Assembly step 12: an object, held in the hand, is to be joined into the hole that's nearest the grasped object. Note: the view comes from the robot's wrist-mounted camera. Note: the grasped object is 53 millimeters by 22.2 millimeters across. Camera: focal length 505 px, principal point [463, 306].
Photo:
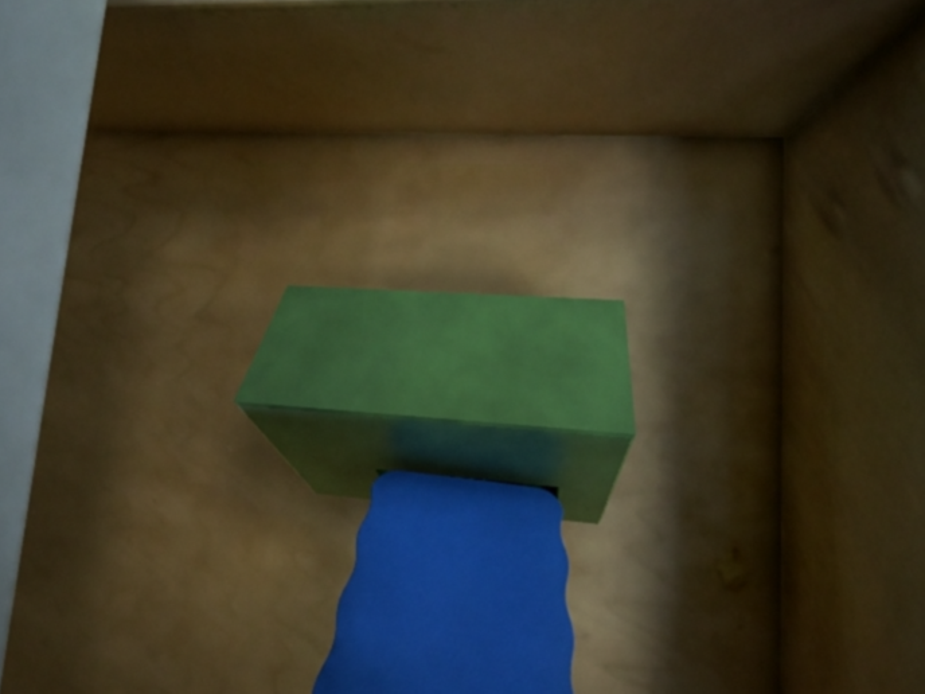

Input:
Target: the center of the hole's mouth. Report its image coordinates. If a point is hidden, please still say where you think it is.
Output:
[468, 492]
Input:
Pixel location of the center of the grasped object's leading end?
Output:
[467, 501]
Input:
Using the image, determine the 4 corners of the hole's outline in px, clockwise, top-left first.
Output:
[374, 468], [561, 487], [556, 514], [390, 496]
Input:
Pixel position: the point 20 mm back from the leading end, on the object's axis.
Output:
[460, 568]
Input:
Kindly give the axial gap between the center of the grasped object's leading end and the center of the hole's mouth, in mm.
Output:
4.6 mm
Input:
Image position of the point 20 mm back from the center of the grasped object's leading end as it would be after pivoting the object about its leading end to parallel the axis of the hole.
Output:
[457, 577]
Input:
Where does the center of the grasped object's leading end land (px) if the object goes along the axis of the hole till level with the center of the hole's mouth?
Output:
[469, 485]
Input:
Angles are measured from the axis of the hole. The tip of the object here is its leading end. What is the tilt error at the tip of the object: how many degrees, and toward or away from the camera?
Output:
18° away from the camera
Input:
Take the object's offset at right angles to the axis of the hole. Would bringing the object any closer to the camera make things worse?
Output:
Yes
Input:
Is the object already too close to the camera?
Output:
Yes
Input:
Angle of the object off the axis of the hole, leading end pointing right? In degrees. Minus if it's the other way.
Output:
-1
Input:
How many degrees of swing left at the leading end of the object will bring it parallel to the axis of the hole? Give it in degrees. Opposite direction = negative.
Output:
-1
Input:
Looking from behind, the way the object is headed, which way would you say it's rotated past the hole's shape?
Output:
Clockwise.
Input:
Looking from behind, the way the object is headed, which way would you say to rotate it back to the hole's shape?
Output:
Counterclockwise.
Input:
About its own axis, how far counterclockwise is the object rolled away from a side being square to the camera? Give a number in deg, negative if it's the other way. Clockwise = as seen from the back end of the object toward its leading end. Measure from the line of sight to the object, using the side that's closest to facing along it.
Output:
-1
